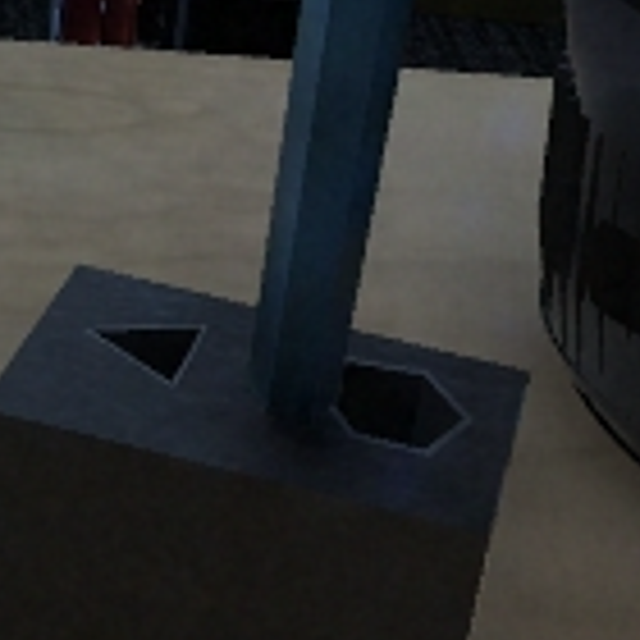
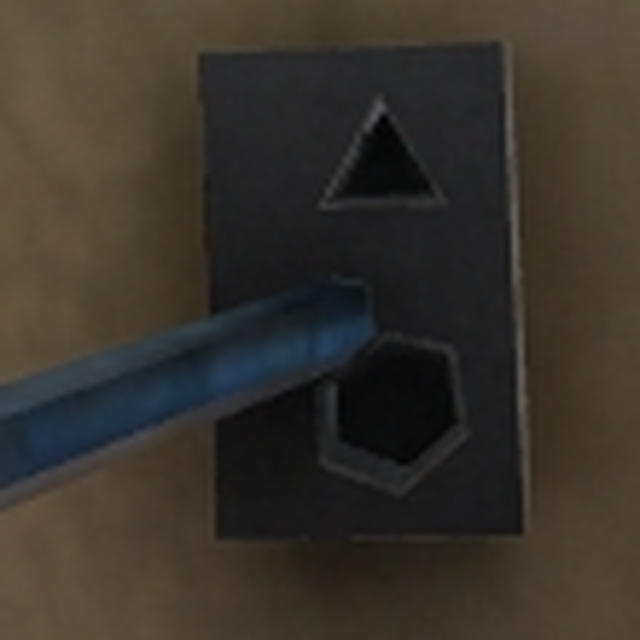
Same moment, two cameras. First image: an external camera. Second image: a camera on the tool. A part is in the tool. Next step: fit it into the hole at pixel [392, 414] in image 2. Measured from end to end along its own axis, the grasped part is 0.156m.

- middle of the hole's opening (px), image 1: [392, 403]
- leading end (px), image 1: [291, 394]
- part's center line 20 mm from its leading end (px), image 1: [324, 195]
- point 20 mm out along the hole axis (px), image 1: [436, 174]
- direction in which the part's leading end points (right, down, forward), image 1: [-0.13, 0.78, 0.61]
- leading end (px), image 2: [339, 321]
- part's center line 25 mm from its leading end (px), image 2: [237, 359]
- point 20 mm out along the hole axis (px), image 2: [378, 442]
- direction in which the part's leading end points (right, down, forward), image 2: [0.37, 0.04, 0.93]
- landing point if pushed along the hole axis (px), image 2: [339, 320]
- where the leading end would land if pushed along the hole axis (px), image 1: [289, 405]
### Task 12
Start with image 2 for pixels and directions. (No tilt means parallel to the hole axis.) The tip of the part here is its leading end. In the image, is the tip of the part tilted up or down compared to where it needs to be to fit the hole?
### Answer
up
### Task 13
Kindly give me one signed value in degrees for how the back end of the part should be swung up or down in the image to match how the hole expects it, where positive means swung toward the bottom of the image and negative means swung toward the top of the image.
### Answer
-2°
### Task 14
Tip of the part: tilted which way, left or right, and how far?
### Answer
13° to the right
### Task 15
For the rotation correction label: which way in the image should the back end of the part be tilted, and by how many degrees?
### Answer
Right, 13°
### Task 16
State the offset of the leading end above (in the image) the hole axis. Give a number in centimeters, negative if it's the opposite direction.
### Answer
0.7
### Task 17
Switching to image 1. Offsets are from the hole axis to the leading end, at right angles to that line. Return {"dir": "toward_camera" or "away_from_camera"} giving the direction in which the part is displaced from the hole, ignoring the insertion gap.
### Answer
{"dir": "toward_camera"}
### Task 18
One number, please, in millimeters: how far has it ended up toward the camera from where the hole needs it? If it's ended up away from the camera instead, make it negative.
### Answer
+3 mm
